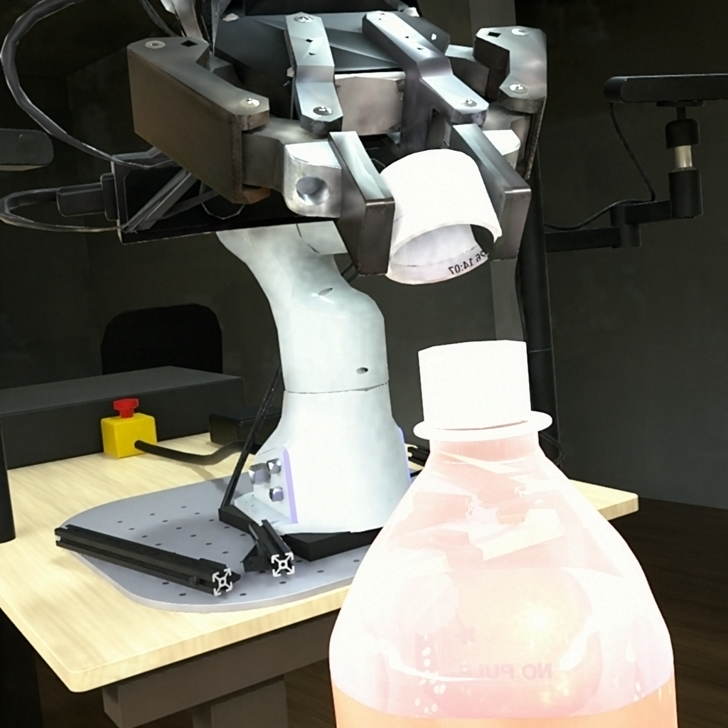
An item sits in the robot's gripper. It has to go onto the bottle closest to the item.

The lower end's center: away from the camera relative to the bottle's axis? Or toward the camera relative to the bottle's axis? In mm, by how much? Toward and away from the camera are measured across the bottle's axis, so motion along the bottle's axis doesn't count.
Can't tell exactly from this view: somewhere between 6.0 mm away and 17.0 mm away. A closer look or another angle would help.
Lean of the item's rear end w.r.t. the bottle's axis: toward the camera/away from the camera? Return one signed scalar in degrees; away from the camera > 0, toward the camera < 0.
27
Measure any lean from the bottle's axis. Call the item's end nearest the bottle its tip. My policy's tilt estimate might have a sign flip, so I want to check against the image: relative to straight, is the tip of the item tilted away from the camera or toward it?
The tip is tilted toward the camera.
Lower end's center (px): (442, 254)
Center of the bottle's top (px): (472, 347)
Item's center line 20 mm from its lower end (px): (423, 188)
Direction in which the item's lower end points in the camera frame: [0.22, 0.90, -0.37]
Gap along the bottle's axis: 23.0 mm
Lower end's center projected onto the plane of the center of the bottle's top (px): (449, 343)
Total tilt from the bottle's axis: 29°
